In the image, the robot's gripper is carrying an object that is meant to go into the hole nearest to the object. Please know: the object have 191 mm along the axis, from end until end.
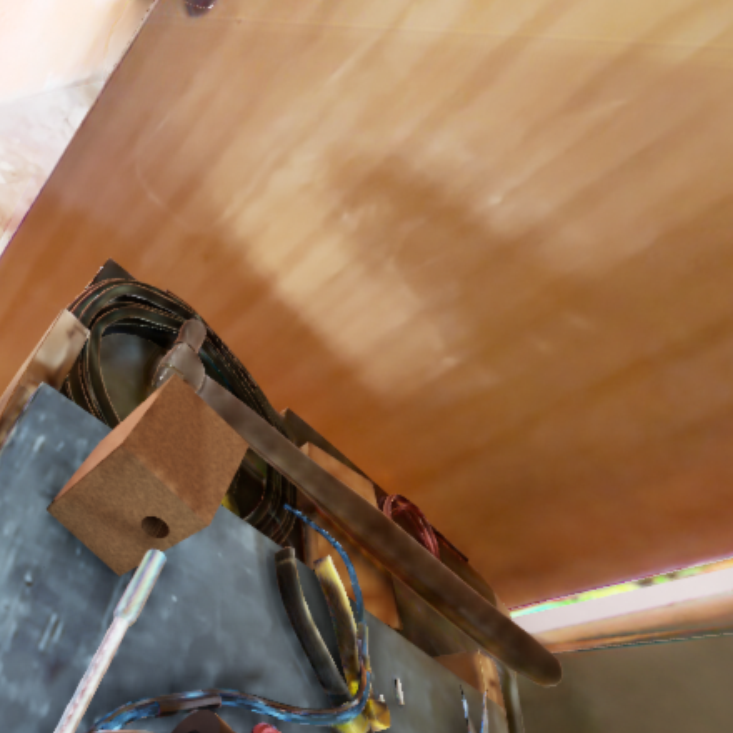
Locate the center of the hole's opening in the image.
(155, 527)
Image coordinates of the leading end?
(156, 555)
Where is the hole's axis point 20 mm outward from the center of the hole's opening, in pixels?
(134, 561)
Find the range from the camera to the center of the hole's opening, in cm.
23.9 cm
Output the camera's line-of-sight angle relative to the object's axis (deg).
52.5 deg
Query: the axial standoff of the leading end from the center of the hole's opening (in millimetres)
7.1 mm
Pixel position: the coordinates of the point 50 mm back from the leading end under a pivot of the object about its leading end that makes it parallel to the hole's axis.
(100, 656)
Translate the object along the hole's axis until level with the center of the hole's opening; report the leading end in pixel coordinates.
(163, 543)
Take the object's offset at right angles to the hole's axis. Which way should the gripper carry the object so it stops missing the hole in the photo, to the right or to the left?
It should carry it to the left.
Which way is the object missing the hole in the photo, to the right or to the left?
It's missing it to the right.
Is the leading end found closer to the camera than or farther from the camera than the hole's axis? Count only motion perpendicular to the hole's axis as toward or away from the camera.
farther
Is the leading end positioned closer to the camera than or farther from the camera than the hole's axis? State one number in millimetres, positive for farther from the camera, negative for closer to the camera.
6.4
